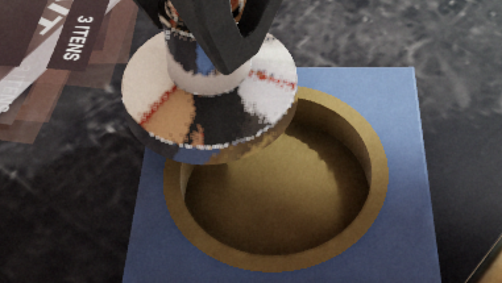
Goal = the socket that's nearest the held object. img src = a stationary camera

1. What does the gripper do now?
Move the held object 19.0 mm right and 19.1 mm towards the camera. Then push it straight in.
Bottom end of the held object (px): [211, 95]
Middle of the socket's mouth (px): [276, 169]
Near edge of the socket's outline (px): [286, 254]
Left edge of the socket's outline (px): [179, 179]
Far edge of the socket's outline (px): [268, 96]
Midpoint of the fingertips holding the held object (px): [206, 39]
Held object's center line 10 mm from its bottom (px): [210, 74]
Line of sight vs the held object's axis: 42°
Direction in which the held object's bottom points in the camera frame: [-0.04, 0.75, 0.66]
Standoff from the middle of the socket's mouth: 17.7 mm
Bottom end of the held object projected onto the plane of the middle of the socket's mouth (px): [215, 128]
